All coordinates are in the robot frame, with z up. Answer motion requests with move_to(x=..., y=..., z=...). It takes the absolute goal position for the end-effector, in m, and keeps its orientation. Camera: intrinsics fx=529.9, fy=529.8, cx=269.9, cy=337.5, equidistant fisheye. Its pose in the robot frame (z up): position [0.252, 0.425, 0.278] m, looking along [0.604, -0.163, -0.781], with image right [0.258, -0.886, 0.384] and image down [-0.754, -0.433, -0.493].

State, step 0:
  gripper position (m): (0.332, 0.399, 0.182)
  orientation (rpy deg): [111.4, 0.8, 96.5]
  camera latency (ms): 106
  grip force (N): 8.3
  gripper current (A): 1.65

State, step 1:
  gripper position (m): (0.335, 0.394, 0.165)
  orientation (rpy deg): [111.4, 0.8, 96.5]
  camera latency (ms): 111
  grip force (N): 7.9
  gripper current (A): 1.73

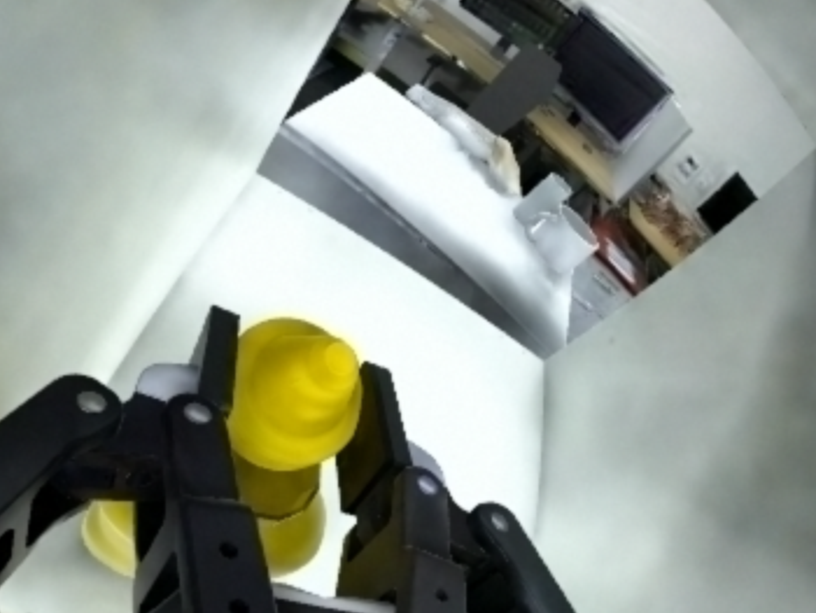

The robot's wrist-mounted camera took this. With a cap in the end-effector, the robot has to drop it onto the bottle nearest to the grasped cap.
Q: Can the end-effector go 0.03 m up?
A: move_to(x=0.335, y=0.394, z=0.195)
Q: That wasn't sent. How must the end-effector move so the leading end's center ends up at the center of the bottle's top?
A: move_to(x=0.322, y=0.388, z=0.153)
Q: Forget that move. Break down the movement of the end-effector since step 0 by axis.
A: (0.003, -0.005, -0.017)
